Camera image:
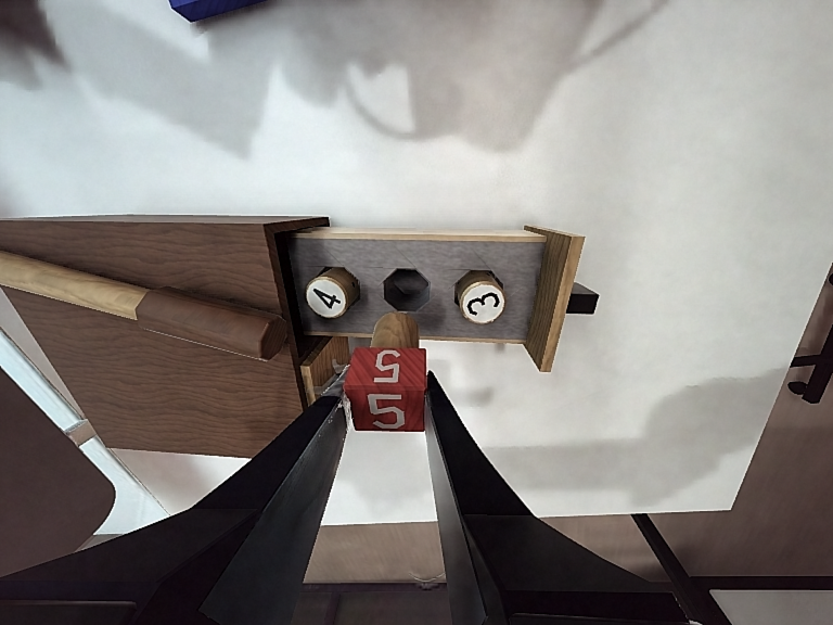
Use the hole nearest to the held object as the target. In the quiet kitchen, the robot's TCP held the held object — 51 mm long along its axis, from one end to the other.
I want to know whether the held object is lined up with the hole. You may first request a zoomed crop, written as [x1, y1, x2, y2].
[280, 200, 520, 440]
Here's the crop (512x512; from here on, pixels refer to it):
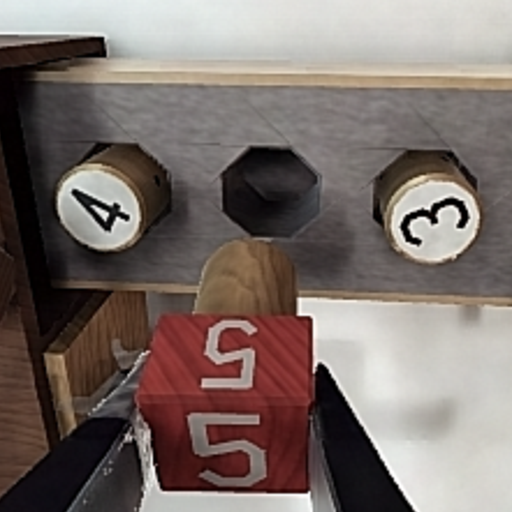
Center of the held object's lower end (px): (251, 270)
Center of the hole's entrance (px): (271, 195)
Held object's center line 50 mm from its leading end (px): (230, 447)
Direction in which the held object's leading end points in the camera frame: [0.02, -0.60, 0.80]
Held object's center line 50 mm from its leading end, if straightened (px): (210, 399)
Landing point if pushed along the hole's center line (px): (263, 232)
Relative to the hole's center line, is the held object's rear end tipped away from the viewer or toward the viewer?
Away
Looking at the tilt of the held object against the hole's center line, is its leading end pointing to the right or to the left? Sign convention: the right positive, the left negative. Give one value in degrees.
-7
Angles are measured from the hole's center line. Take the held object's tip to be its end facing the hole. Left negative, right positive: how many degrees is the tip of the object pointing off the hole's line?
-7°
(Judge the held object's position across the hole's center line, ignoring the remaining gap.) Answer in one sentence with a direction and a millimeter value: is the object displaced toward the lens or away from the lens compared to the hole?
It is displaced 12.0 mm away from the lens.
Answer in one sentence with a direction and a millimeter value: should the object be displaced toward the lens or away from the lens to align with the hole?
It should be displaced 12.0 mm toward the lens.
